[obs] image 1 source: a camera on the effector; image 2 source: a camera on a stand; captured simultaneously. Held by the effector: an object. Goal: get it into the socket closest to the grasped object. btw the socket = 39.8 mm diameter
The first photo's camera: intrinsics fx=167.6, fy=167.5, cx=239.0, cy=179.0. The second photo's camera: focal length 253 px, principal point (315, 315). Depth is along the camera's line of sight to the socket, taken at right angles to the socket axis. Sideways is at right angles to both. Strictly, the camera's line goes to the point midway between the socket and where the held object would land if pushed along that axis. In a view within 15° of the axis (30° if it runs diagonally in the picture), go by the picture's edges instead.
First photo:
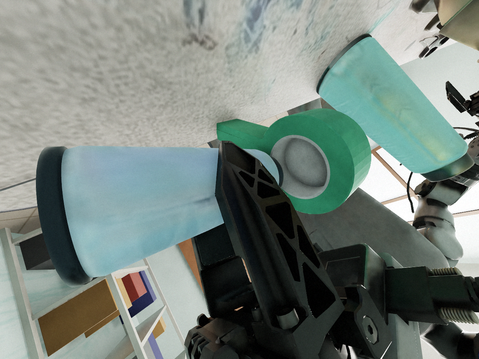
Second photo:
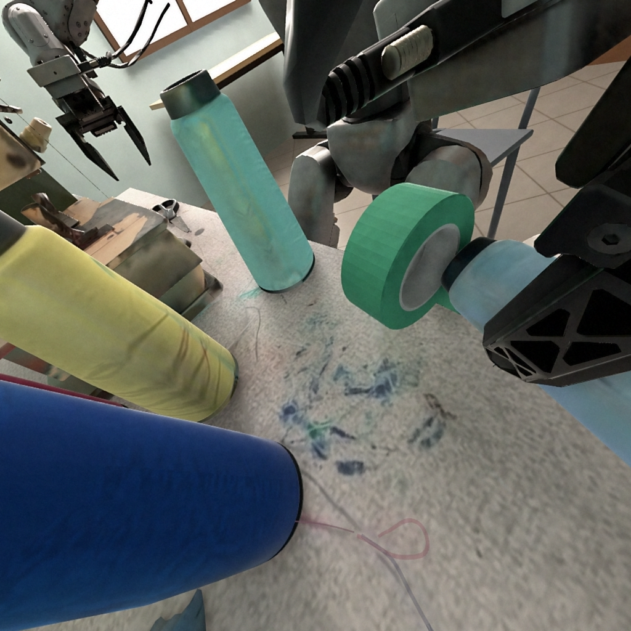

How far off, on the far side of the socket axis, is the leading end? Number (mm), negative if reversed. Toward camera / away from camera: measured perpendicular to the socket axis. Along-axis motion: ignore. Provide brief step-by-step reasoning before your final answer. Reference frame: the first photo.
The first photo: leading end at (269, 174), socket at (295, 168)
The second photo: leading end at (460, 261), socket at (430, 270)
Let g be the gap along the axis, d the offset away from the first photo's camera, and s the offset downward in the first photo
s ≈ -5.0 mm
In the first photo it looks 17.9 mm out along the axis: 0.63 g + 0.77 d + 0.03 s = 17.9
In the second photo it looks 10.1 mm out along the axis: 0.92 g + 0.3 d - 0.26 s = 10.1
Solving: g = 2.6 mm, d = 21.3 mm
Final answer: 21.3
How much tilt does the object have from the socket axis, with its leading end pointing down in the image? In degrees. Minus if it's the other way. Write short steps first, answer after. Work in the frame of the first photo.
Leading end at (269, 174)
50 mm back along its center line: (208, 187)
If it were straight, that would be at (212, 204)
The difference has a component of 17.2 px up in the image
At about 1.73 px/mm, that's 17.2 / 1.73 = 9.9 mm
Its rear end leans asin(9.9 / 50) = 11° that way, so its leading end points down in the image
Final answer: 11
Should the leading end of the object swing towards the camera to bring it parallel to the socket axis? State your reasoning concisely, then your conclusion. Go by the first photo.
Leading end at (269, 174)
50 mm back along its center line: (208, 187)
If it were straight, that would be at (212, 204)
The difference has a component of 2.4 px towards the camera
At about 0.66 px/mm, that's 2.4 / 0.66 = 3.6 mm
Its rear end leans asin(3.6 / 50) = 4° that way, so its leading end points away from the camera
Final answer: Yes
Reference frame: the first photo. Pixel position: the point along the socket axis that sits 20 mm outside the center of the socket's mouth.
(275, 180)
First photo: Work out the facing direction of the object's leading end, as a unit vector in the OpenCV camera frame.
[0.80, -0.16, 0.57]
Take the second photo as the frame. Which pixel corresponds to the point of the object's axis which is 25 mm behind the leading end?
(507, 292)
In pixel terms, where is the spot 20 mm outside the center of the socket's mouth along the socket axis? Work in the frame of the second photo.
(472, 289)
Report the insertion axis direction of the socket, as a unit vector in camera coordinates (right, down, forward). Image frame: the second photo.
[-0.60, -0.50, 0.62]
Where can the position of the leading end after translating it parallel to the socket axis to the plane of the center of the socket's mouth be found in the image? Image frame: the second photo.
(455, 259)
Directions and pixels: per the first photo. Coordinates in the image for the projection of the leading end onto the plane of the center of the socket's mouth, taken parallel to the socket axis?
(271, 173)
